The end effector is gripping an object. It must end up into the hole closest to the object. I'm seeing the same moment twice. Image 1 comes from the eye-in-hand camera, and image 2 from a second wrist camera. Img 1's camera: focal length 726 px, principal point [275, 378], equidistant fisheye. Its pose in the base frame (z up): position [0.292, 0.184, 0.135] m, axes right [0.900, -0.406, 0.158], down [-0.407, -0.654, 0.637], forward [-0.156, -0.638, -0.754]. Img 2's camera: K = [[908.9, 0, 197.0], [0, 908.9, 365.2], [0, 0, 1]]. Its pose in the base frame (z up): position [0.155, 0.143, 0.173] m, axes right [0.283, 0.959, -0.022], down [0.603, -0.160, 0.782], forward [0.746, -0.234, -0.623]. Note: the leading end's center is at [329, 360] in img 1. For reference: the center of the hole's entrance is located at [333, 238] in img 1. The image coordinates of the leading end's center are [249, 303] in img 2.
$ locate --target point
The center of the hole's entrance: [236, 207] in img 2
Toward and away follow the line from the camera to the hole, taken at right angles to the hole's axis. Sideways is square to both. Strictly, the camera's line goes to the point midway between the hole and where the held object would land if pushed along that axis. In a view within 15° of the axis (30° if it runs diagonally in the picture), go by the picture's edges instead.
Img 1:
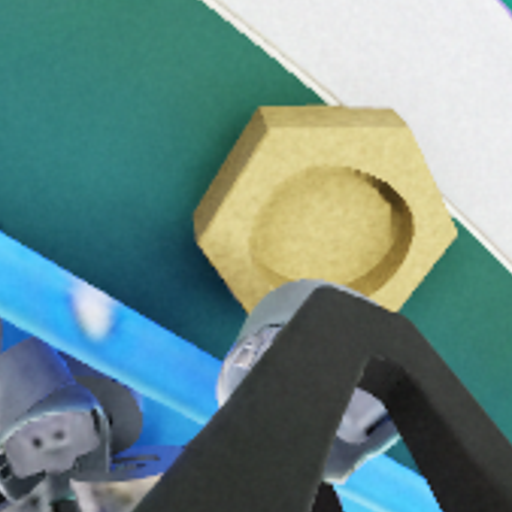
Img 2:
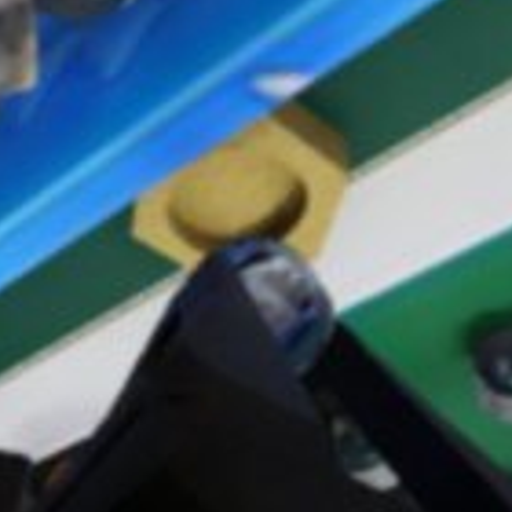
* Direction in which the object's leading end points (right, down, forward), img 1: [0.24, -0.54, 0.81]

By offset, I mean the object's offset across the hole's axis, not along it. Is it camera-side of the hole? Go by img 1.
Yes.

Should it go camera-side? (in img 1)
No.
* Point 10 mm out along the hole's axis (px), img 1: [345, 264]
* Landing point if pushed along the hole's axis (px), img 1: [286, 238]
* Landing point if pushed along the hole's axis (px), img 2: [247, 176]

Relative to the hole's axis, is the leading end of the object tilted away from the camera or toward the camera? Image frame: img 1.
Away
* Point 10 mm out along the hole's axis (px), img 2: [236, 237]
